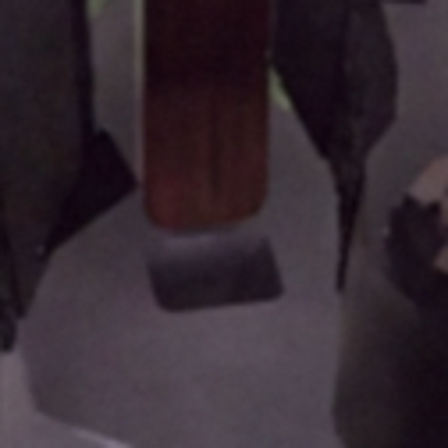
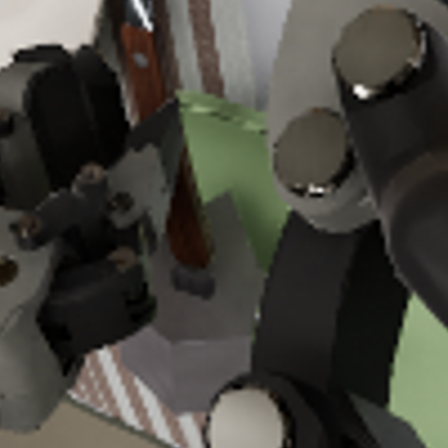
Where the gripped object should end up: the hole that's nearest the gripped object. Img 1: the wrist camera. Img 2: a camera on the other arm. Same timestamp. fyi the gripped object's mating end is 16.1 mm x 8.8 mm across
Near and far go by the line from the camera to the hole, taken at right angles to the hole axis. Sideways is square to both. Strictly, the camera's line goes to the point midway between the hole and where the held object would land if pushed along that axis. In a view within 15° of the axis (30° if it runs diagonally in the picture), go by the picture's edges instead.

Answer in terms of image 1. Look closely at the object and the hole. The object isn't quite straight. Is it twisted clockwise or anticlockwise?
clockwise
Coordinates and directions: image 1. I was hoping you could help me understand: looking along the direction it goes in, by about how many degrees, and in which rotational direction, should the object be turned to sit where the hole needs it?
7° counterclockwise
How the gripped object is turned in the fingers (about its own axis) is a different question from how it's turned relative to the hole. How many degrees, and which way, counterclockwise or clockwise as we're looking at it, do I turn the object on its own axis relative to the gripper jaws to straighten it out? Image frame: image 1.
9 degrees clockwise
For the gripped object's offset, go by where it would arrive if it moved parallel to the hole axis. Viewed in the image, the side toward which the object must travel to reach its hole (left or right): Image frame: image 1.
Right
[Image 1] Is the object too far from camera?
Yes
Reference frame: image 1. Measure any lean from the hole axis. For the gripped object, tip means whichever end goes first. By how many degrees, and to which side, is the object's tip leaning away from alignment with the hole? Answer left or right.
13 degrees, right
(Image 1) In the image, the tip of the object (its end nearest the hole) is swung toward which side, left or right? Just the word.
right
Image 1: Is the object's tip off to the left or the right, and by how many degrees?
The right, 13°
